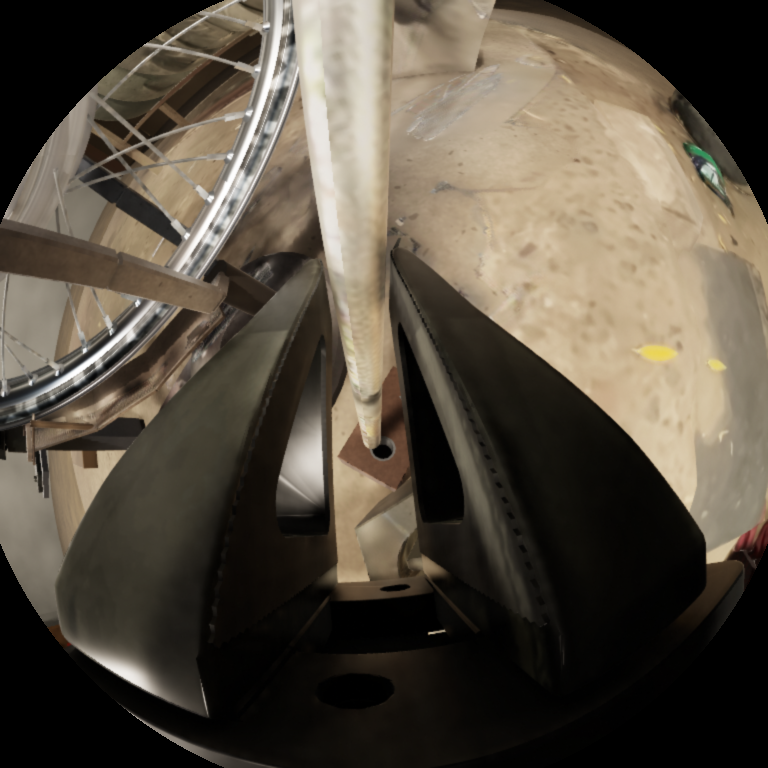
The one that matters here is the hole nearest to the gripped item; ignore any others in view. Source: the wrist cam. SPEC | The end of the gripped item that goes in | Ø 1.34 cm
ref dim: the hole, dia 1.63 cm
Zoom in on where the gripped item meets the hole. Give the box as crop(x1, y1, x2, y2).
crop(330, 400, 430, 500)
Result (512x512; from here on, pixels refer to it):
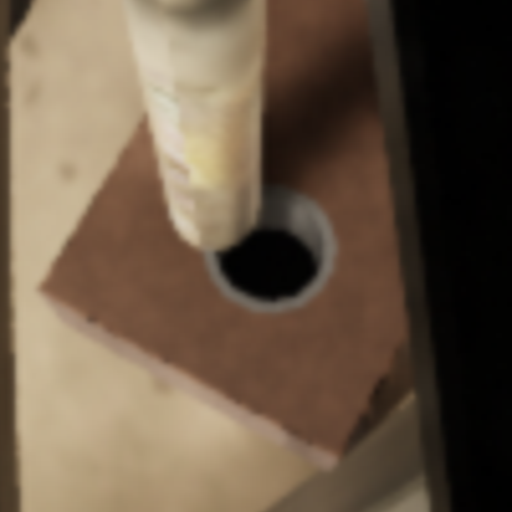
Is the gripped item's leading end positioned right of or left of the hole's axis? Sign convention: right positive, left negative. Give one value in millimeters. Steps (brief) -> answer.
Leading end at (214, 206), hole at (270, 248)
Gap along the axis ≈ 1.0 mm
Pushed straight in, it lands at (214, 208)
Its miss has a component of 55.6 px left
Scale that way ≈ 6.6 px/mm
Offset = 55.6 / 6.6 = 8.4 mm
So: -8.4
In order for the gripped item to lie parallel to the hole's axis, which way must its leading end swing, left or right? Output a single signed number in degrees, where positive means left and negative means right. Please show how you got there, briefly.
Leading end at (214, 206)
50 mm back along its center line: (207, 113)
If it were straight, that would be at (203, 108)
The difference has a component of 3.8 px right
At about 8.38 px/mm, that's 3.8 / 8.38 = 0.5 mm
Its rear end leans asin(0.5 / 50) = 1° that way, so its leading end points left
So: -1
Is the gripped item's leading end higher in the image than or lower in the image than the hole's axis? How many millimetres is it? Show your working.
Leading end at (214, 206), hole at (270, 248)
Gap along the axis ≈ 1.0 mm
Pushed straight in, it lands at (214, 208)
Its miss has a component of 39.5 px up in the image
Scale that way ≈ 6.39 px/mm
Offset = 39.5 / 6.39 = 6.2 mm
So: 6.2 mm higher
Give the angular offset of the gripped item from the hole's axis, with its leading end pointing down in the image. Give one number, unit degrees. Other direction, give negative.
-1
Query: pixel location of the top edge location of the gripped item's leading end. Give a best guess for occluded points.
(215, 163)
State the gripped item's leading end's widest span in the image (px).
89
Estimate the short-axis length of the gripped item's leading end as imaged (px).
85
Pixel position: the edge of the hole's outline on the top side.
(270, 195)
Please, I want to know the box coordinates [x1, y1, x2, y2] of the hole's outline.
[215, 196, 324, 300]
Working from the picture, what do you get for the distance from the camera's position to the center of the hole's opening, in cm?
22.3 cm
